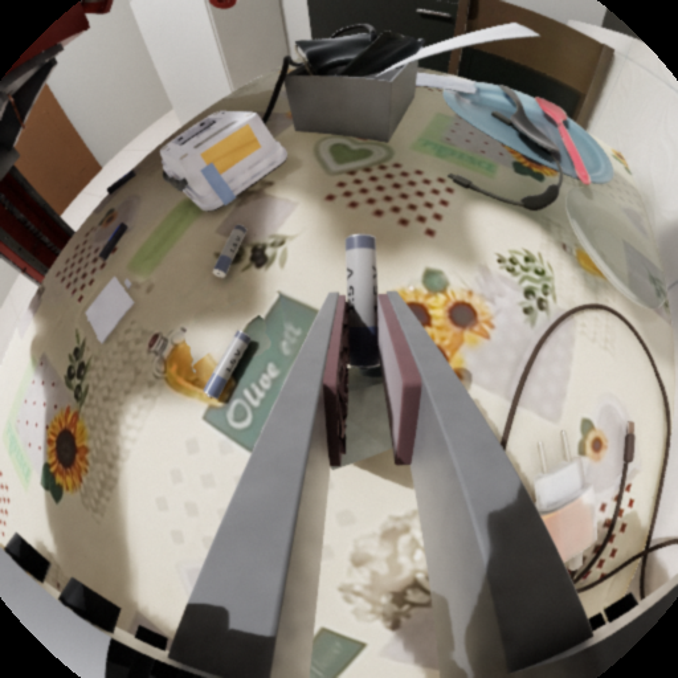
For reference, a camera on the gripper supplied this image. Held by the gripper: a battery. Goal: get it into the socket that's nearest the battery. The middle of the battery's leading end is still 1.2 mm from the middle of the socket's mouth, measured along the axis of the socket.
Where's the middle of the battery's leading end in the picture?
(364, 369)
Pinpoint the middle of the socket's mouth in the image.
(375, 371)
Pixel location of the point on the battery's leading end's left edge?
(349, 369)
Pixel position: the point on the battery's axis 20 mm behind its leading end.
(363, 308)
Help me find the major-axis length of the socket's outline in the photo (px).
33 px
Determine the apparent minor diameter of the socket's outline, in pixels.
10 px
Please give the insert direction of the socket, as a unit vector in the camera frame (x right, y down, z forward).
[0.03, 0.98, 0.19]
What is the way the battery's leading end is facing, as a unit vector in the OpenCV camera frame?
[0.03, 1.00, 0.05]
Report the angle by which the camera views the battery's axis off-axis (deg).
81 deg
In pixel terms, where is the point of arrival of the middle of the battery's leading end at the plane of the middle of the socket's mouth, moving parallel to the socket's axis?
(364, 373)
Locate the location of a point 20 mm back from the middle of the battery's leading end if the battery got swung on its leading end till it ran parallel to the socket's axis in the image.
(363, 309)
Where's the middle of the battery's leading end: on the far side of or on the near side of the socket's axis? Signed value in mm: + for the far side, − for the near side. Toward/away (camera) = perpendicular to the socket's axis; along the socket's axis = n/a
-1.3
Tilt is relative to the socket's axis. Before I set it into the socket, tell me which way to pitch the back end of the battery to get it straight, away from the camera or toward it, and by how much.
Toward the camera by 8°
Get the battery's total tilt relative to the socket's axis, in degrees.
8 deg
